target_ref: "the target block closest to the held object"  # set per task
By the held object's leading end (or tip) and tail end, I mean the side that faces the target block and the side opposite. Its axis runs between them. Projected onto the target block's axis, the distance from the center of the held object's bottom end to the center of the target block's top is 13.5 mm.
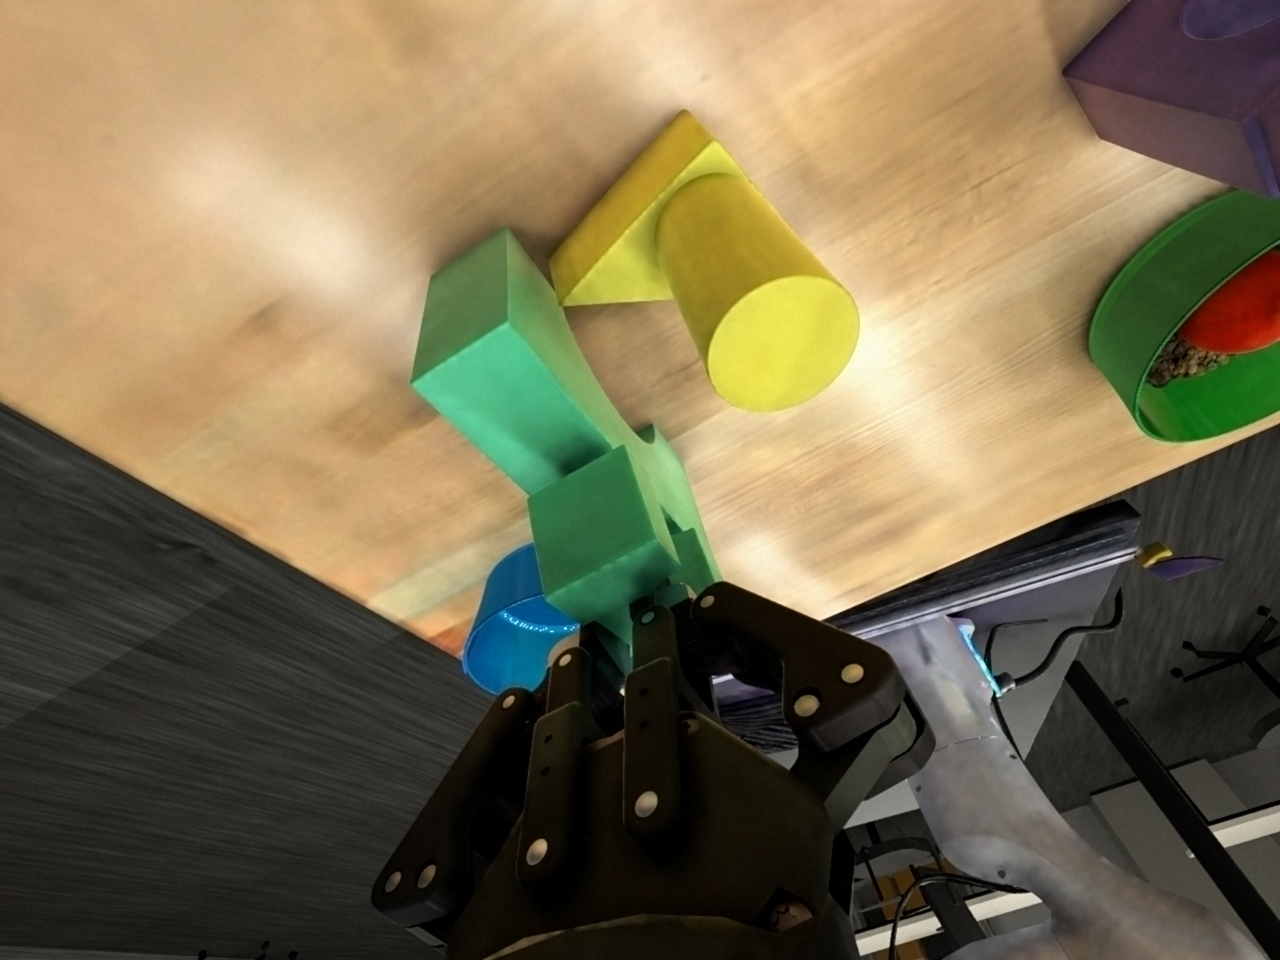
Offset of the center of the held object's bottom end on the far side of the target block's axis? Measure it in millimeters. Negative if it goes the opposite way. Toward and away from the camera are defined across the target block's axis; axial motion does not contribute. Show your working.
Leading end at [627, 525], target block at [595, 499]
Gap along the axis ≈ 13.5 mm
Pushed straight on, it lands at [621, 499]
Its miss has a component of 4.9 px farther from the camera
Scale that way ≈ 1.87 px/mm
Offset = 4.9 / 1.87 = 2.6 mm
Answer: 2.6

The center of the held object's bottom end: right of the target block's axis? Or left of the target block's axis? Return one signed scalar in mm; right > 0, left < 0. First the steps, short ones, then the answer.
Leading end at [627, 525], target block at [595, 499]
Gap along the axis ≈ 13.5 mm
Pushed straight on, it lands at [621, 499]
Its miss has a component of 25.4 px right
Scale that way ≈ 2.66 px/mm
Offset = 25.4 / 2.66 = 9.5 mm
Answer: 9.5

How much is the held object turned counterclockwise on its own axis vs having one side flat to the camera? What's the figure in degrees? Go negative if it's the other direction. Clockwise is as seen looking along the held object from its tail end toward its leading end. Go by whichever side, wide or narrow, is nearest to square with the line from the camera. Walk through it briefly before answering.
Across its leading end, its midline runs from [582, 549] to [673, 501]
Square to the camera, that would run from [576, 541] to [677, 510]
So it's rolled about 18° counterclockwise
Answer: 18

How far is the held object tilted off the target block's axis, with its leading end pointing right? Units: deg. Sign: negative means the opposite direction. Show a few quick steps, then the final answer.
Leading end at [627, 525]
20 mm back along its center line: [640, 571]
If it were straight, that would be at [635, 569]
The difference has a component of 4.5 px right
At about 2.95 px/mm, that's 4.5 / 2.95 = 1.5 mm
Its tail end leans asin(1.5 / 20) = 4° that way, so its leading end points left
Answer: -4

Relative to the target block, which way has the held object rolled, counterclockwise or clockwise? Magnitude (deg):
1° clockwise

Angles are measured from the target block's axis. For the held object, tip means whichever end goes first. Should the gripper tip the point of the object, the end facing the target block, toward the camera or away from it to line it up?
Away from it

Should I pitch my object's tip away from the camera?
Yes.
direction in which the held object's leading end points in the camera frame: [-0.25, -0.72, 0.65]
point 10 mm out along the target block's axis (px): [599, 518]
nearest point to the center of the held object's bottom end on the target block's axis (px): [600, 526]
